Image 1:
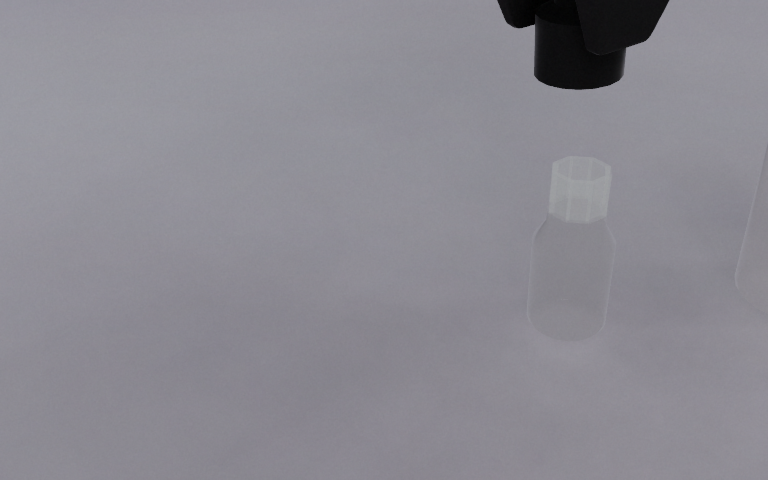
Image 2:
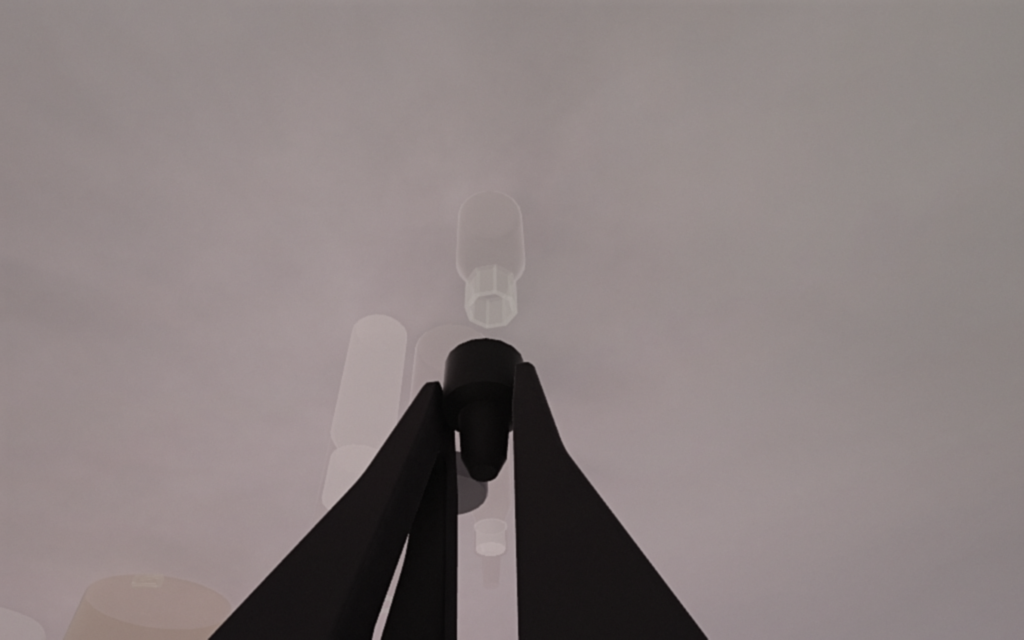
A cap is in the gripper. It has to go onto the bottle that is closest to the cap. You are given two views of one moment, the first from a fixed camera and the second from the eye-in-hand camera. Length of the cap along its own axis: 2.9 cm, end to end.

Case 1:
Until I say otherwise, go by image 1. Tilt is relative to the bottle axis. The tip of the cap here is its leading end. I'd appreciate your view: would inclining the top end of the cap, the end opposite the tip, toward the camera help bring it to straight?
No

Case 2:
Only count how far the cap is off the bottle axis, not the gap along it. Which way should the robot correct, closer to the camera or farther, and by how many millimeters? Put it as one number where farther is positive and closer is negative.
+4 mm

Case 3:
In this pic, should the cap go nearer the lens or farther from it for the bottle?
Farther

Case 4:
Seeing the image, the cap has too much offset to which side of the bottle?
The left

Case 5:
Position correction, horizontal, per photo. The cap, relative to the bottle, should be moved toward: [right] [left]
Right

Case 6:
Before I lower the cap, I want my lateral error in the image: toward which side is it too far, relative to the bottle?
The left.

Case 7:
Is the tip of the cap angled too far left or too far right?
Too far right
